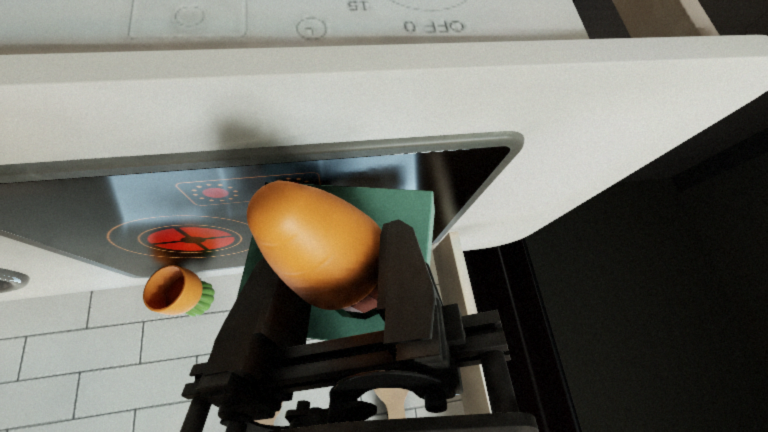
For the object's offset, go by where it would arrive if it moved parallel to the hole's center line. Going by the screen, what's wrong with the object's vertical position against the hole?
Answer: It's low
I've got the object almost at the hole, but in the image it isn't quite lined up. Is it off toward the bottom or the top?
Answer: bottom
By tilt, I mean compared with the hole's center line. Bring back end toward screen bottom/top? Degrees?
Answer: Toward screen bottom, 8.3°
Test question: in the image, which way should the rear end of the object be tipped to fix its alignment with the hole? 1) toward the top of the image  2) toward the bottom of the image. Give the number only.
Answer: 2
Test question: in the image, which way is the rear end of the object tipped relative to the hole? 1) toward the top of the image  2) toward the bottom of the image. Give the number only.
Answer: 1
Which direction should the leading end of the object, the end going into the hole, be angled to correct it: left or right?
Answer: left
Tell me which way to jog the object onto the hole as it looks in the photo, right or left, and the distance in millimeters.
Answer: Left, 1.4 millimeters
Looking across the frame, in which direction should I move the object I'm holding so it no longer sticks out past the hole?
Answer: To the left.
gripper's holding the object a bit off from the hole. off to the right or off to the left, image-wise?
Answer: to the right
